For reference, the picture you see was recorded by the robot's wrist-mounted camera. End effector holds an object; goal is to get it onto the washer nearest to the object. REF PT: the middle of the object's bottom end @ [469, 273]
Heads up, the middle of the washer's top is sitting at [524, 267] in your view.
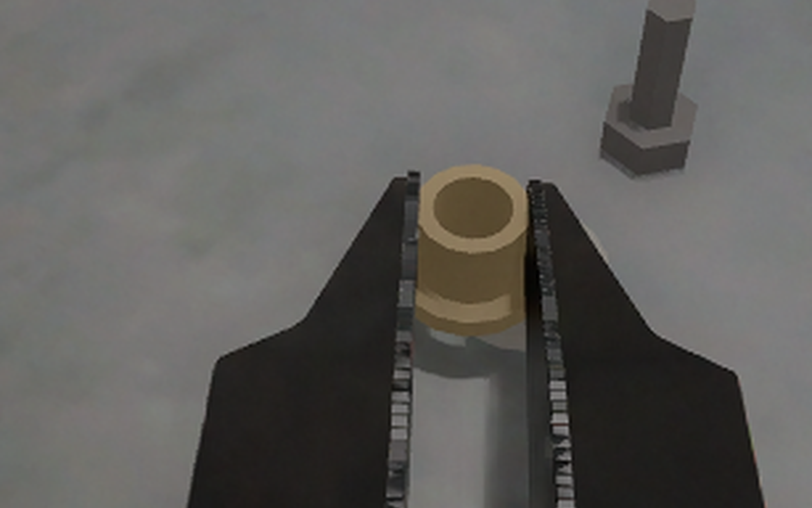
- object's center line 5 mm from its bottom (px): [471, 237]
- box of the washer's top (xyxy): [438, 201, 609, 338]
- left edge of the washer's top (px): [438, 258]
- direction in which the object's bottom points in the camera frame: [-0.06, 0.71, 0.70]
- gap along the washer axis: 3.5 mm
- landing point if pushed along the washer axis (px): [467, 296]

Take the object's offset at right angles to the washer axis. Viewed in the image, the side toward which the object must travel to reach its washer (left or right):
Right

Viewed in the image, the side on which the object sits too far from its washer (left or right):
Left

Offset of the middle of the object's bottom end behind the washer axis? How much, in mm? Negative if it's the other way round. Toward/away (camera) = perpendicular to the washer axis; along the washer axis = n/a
-4.0

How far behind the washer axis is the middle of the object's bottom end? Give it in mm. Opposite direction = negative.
-4.0
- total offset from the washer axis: 6.3 mm
